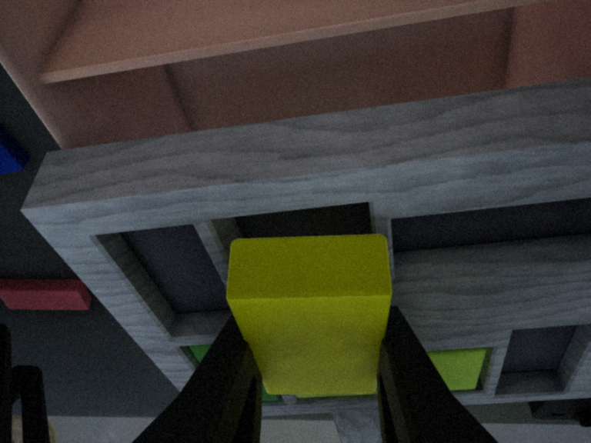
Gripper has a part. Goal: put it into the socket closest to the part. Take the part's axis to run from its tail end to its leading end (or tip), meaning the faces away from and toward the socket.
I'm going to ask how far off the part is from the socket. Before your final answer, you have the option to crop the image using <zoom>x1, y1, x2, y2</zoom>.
<zoom>130, 90, 470, 430</zoom>
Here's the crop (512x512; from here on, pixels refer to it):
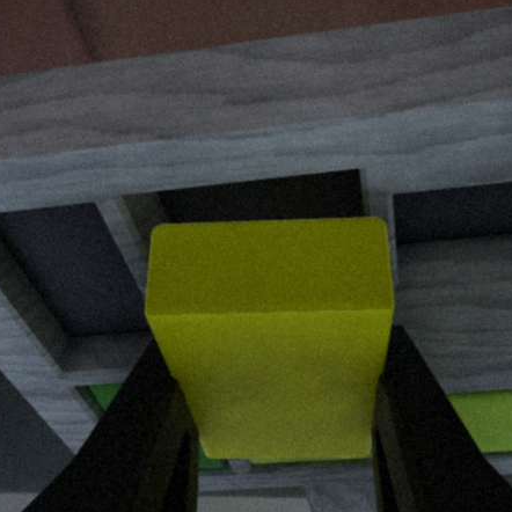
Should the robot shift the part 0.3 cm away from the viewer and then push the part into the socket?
Not yet. Tilt the part's tail end 6° toward the viewer, pivoting on its leading end. Twist it 6° anticlockwise, as seen from its tail end. Then make that move, and guide it straight in.
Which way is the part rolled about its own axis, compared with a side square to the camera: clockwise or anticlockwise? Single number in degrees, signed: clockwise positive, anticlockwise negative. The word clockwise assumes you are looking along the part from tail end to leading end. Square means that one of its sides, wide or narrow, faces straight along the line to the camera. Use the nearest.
-2
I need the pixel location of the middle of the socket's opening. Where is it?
(273, 310)
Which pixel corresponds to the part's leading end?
(278, 318)
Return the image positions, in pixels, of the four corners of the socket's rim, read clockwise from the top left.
(115, 197), (363, 169), (386, 391), (214, 403)
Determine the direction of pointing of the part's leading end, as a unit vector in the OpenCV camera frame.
[0.01, -0.83, 0.55]
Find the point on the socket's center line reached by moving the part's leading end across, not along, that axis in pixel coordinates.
(273, 329)
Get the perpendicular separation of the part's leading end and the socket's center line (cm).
0.3 cm
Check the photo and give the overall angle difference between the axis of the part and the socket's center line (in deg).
6°
